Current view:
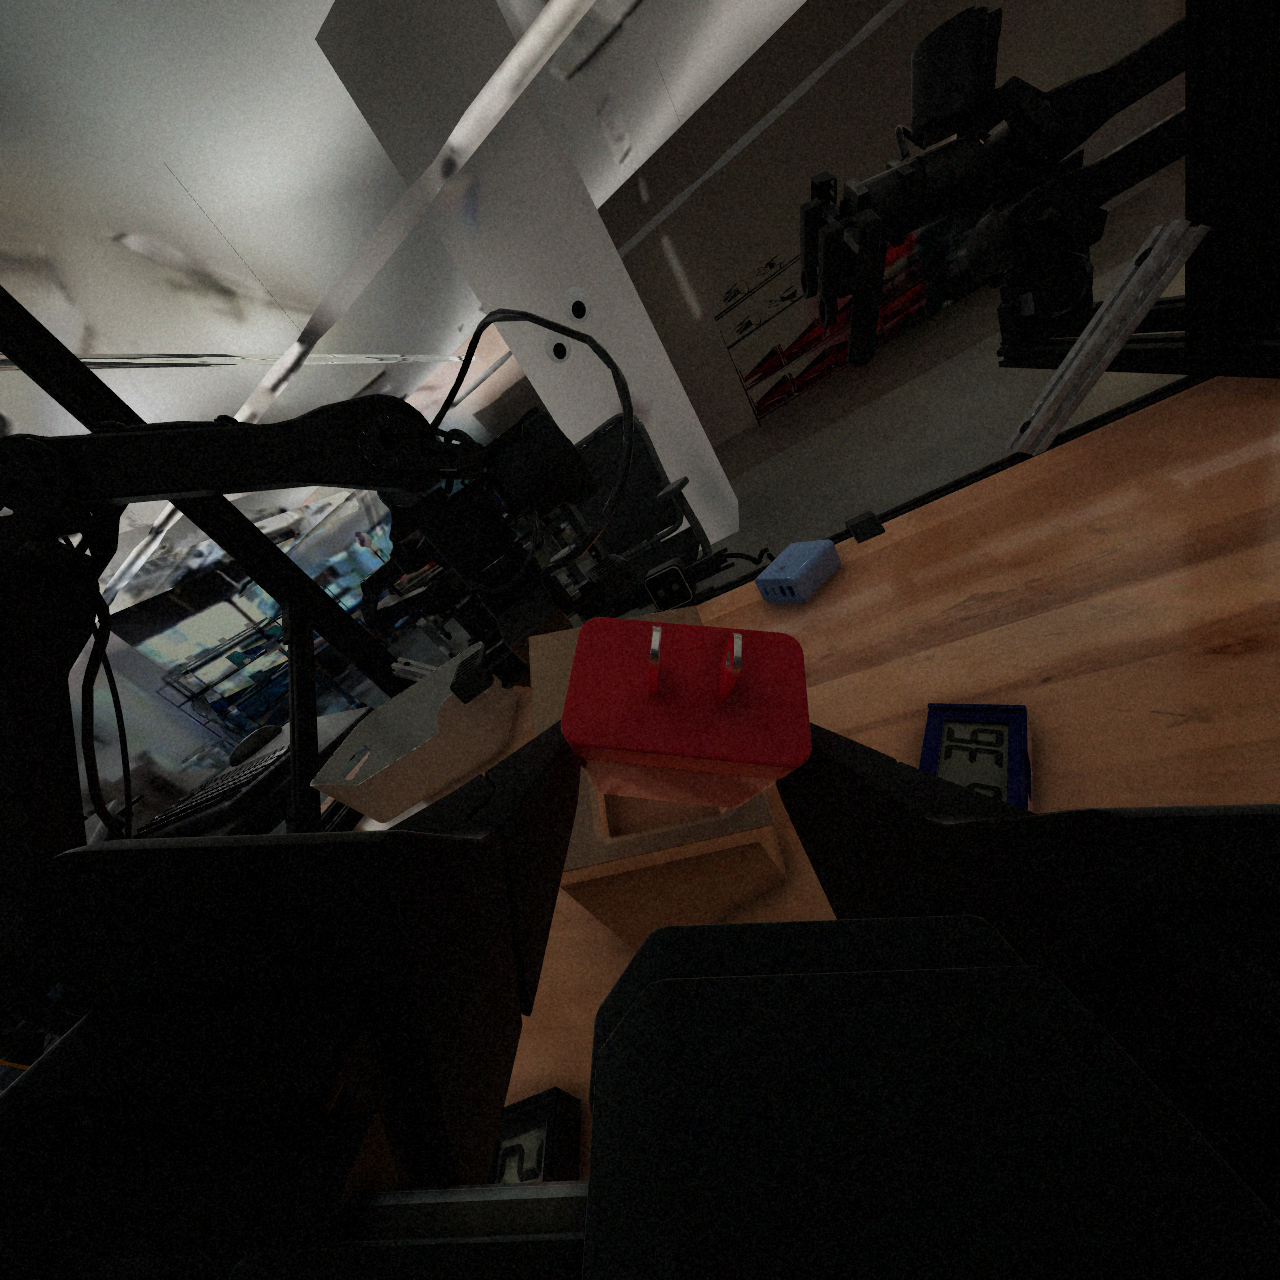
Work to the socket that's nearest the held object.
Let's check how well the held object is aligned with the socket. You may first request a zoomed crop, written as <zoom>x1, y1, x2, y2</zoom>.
<zoom>390, 530, 840, 980</zoom>
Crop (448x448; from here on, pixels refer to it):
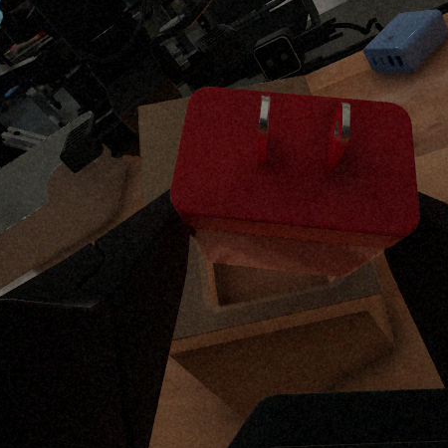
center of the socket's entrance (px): (268, 254)
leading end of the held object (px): (279, 223)
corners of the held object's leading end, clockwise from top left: (212, 174), (353, 188), (354, 279), (199, 261)
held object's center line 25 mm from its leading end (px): (285, 199)
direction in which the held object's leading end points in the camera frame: [0.01, 0.48, 0.88]
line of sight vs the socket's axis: 16 deg
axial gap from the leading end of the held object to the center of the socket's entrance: 35 mm
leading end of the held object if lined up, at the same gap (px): (265, 221)
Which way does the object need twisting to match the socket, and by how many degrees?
Counterclockwise, 17°
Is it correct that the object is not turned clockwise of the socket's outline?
No
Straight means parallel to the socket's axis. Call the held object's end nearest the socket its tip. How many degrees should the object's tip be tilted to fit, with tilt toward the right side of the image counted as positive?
3°
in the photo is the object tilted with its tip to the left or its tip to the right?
left
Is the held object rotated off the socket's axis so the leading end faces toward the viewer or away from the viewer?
away
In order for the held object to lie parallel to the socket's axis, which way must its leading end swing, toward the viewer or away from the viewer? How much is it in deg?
6 deg toward
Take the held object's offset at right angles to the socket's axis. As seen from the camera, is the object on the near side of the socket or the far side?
near
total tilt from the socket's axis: 7 deg
